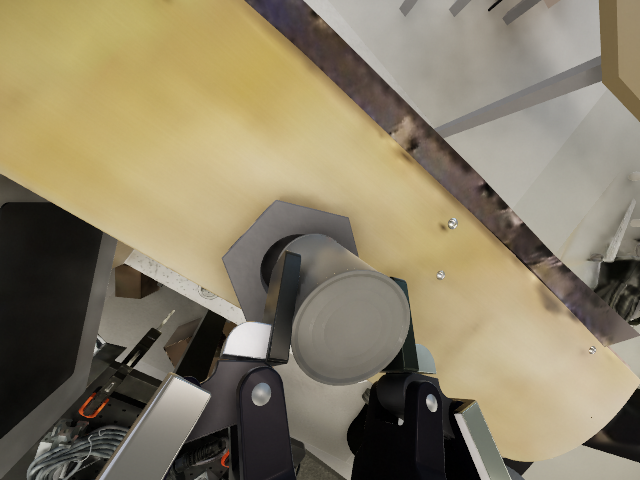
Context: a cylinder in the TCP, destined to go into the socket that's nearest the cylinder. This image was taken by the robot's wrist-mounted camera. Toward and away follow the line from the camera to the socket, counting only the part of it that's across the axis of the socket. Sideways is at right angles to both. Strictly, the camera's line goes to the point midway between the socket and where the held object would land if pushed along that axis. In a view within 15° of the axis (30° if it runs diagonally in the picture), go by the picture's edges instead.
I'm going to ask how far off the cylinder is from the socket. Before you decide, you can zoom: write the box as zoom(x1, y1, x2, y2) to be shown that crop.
zoom(200, 190, 390, 380)
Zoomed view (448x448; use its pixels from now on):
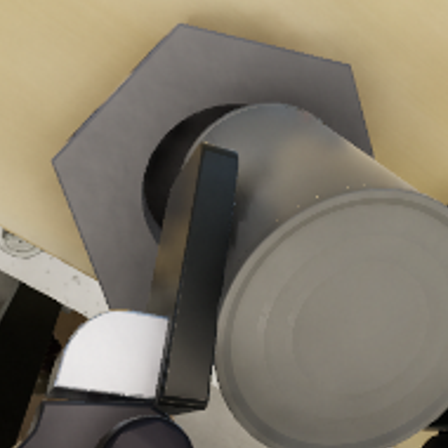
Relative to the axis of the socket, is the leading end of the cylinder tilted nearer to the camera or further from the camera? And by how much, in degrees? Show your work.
Leading end at (265, 188)
50 mm back along its center line: (335, 290)
If it were straight, that would be at (325, 275)
The difference has a component of 19.5 px further from the camera
At about 5.61 px/mm, that's 19.5 / 5.61 = 3.5 mm
Its back end leans asin(3.5 / 50) = 4° that way, so its leading end points nearer to the camera
Final answer: Nearer, 4 deg
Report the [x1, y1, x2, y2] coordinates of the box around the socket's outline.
[141, 104, 320, 277]
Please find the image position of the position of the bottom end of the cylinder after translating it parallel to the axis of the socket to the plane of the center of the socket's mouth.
(263, 184)
